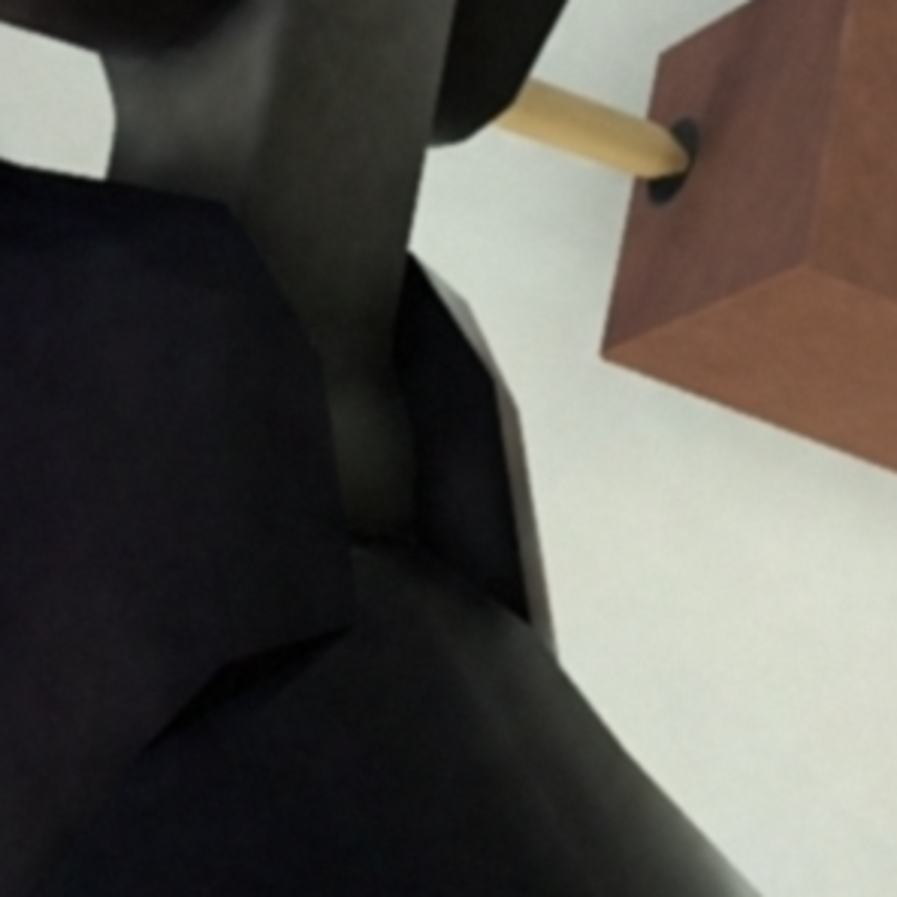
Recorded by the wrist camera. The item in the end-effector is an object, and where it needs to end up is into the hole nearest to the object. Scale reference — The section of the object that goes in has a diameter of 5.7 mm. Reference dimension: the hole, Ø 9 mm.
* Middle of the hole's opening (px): [672, 162]

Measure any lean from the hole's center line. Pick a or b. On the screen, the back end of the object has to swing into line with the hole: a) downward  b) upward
b

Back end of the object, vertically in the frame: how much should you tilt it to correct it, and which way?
2°, up
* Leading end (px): [681, 162]

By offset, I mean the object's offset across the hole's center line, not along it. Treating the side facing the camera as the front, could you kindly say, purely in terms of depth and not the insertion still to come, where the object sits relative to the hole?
In front of it

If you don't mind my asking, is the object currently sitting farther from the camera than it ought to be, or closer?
closer
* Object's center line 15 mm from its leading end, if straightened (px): [554, 108]
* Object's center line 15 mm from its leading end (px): [580, 126]
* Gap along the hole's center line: 1.4 mm
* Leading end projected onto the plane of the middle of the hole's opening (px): [692, 167]
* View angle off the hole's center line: 66°
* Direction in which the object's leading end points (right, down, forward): [0.67, 0.28, 0.69]

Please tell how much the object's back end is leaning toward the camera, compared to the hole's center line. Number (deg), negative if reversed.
21
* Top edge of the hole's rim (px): [689, 121]
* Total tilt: 21°
